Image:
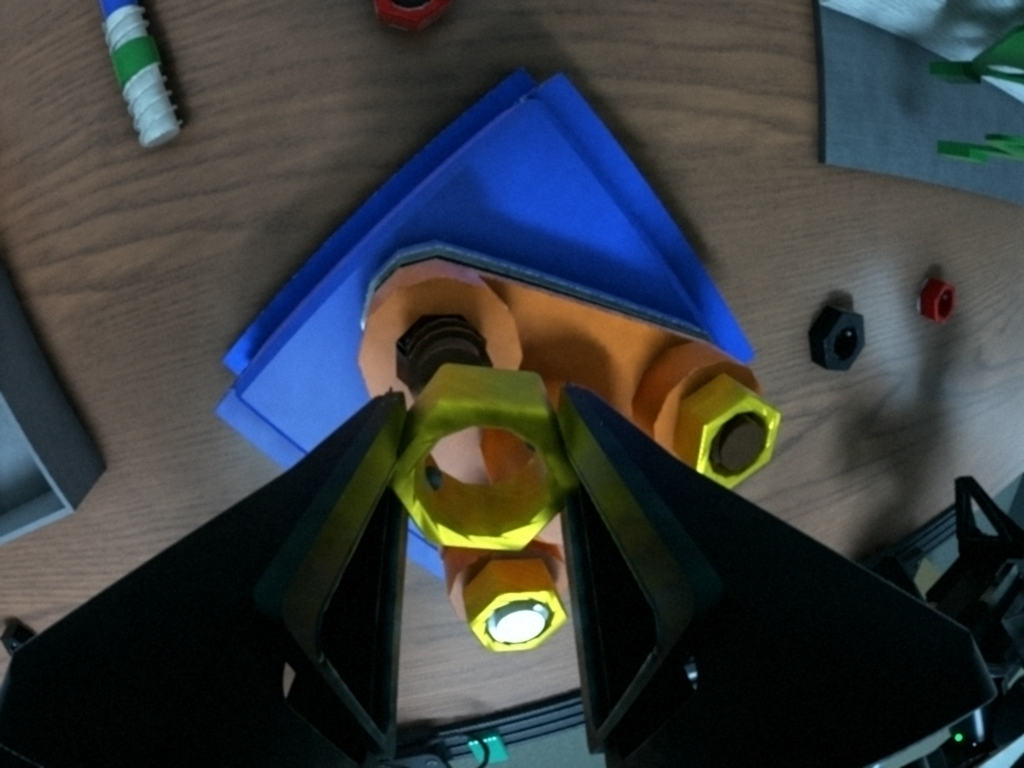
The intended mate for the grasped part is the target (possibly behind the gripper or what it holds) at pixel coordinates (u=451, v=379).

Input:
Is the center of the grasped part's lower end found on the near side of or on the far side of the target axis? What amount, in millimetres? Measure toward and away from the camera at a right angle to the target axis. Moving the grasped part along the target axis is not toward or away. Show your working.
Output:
Leading end at (482, 437), target at (451, 379)
Gap along the axis ≈ 20.4 mm
Pushed straight on, it lands at (468, 394)
Its miss has a component of 18.8 px to the far side
Scale that way ≈ 4.01 px/mm
Offset = 18.8 / 4.01 = 4.7 mm
Answer: far side, 4.7 mm
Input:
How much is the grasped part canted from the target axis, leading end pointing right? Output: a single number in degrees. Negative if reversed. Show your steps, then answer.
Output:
Leading end at (482, 437)
10 mm back along its center line: (482, 465)
If it were straight, that would be at (491, 464)
The difference has a component of 8.5 px left
At about 5.63 px/mm, that's 8.5 / 5.63 = 1.5 mm
Its back end leans asin(1.5 / 10) = 9° that way, so its leading end points right
Answer: +9
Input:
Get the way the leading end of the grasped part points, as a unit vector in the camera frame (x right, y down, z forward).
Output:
[-0.06, -0.41, 0.91]
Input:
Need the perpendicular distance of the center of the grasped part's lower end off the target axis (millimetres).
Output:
5.5 mm
